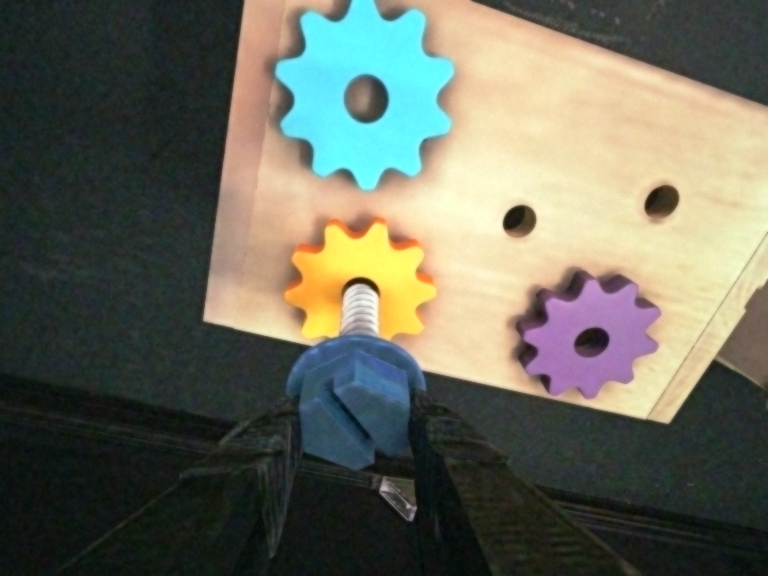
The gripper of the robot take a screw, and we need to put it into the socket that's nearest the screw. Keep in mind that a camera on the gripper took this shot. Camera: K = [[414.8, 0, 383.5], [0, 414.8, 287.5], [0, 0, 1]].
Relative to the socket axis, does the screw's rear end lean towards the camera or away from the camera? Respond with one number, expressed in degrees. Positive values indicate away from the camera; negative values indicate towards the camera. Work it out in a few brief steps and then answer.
Leading end at (359, 297)
50 mm back along its center line: (353, 400)
If it were straight, that would be at (355, 384)
The difference has a component of 16.6 px away from the camera
At about 3.44 px/mm, that's 16.6 / 3.44 = 4.8 mm
Its rear end leans asin(4.8 / 50) = 6° that way, so its leading end points towards the camera
=> 6
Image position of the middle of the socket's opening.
(360, 295)
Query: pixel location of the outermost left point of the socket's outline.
(341, 294)
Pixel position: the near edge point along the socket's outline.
(361, 277)
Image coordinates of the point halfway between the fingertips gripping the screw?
(356, 401)
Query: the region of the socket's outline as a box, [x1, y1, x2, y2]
[341, 277, 379, 312]
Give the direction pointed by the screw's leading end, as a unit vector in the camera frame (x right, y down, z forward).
[-0.03, -0.48, 0.88]
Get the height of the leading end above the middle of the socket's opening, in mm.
2.2
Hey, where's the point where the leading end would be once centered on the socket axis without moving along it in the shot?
(360, 297)
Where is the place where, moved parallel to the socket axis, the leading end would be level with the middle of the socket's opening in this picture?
(359, 294)
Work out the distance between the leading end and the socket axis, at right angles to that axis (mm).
0.5
